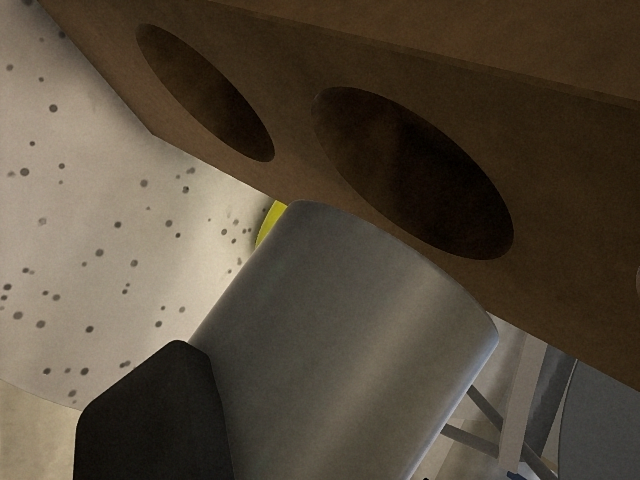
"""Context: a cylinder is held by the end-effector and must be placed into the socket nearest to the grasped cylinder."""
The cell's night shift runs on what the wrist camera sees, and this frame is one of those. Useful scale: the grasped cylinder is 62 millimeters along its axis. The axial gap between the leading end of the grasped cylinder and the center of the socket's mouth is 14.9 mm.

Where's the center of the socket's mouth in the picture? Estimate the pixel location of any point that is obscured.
[404, 181]
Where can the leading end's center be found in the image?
[392, 269]
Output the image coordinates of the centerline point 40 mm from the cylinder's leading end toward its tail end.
[259, 468]
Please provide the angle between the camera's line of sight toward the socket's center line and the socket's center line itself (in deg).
66.1°
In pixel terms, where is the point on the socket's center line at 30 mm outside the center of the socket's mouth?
[303, 308]
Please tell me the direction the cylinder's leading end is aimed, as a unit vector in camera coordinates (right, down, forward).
[0.57, -0.80, 0.17]
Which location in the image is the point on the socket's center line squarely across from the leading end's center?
[356, 241]
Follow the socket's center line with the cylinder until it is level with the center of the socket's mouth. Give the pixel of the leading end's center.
[440, 207]
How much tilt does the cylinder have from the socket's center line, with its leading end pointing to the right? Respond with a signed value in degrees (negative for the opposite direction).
-3.5
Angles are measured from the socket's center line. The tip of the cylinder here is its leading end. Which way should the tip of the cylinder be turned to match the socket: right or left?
Right
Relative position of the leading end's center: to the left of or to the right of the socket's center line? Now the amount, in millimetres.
right, 8.2 mm
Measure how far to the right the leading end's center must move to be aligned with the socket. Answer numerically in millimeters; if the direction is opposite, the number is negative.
-8.2
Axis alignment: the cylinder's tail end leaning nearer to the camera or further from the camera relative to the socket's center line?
further
